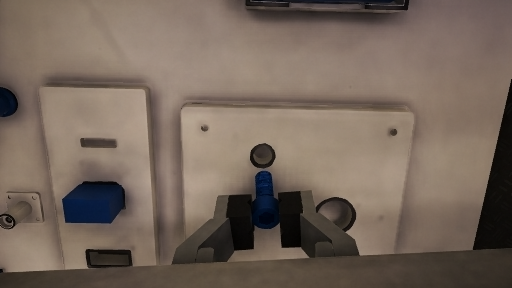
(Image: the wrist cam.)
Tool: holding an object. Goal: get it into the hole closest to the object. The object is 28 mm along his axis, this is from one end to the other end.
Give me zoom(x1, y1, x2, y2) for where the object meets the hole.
zoom(220, 120, 330, 230)
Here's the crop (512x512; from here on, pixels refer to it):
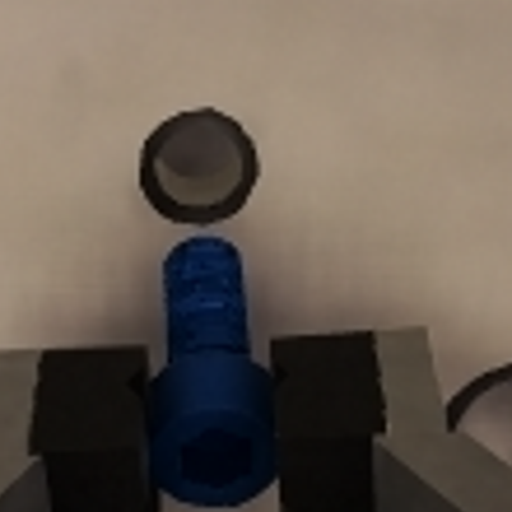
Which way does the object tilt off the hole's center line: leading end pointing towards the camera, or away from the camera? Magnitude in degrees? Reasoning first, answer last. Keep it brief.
Leading end at (203,265)
20 mm back along its center line: (211,398)
If it were straight, that would be at (208,347)
The difference has a component of 55.4 px away from the camera
At about 9.72 px/mm, that's 55.4 / 9.72 = 5.7 mm
Its rear end leans asin(5.7 / 20) = 17° that way, so its leading end points towards the camera
Answer: Towards, 17°
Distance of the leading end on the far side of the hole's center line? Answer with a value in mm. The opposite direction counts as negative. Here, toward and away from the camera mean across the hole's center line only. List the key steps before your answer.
Leading end at (203,265), hole at (198,168)
Gap along the axis ≈ 2.8 mm
Pushed straight in, it lands at (202,256)
Its miss has a component of 87.7 px away from the camera
Scale that way ≈ 8.94 px/mm
Offset = 87.7 / 8.94 = 9.8 mm
Answer: 9.8
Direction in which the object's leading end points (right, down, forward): [-0.02, -0.55, 0.83]
